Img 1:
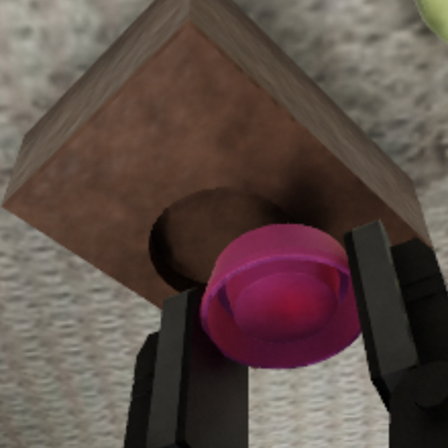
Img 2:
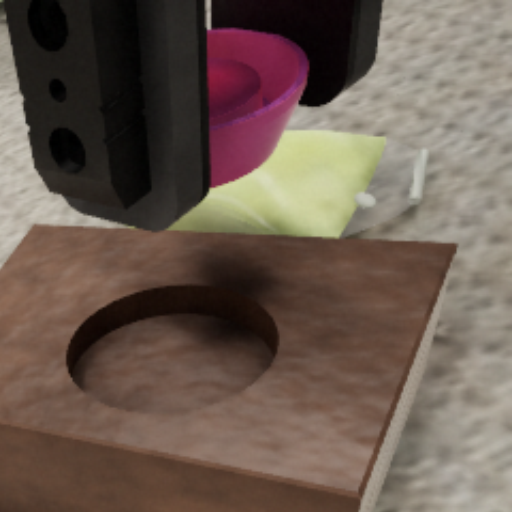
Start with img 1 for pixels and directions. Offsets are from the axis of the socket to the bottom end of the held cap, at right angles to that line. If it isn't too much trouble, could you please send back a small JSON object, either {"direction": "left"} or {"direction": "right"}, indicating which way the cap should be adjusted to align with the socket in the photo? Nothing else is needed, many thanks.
{"direction": "left"}
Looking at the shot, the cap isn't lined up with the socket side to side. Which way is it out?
Right
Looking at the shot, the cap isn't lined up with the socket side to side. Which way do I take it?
Left
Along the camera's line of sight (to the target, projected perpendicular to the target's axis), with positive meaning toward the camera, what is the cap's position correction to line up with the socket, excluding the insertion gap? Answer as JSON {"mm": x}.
{"mm": -14}
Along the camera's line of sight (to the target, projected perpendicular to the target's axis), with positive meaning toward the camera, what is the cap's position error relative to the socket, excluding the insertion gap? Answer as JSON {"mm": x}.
{"mm": 14}
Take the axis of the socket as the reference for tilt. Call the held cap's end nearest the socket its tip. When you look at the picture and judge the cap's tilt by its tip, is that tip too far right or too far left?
The tip is too far left.
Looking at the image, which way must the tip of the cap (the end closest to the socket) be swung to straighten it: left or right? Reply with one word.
right
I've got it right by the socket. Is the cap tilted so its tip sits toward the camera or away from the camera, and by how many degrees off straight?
Tip toward the camera, 3°
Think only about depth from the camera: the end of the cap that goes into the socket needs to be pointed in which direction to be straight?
Away from the camera
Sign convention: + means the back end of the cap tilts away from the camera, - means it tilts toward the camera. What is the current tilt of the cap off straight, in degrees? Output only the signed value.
+3
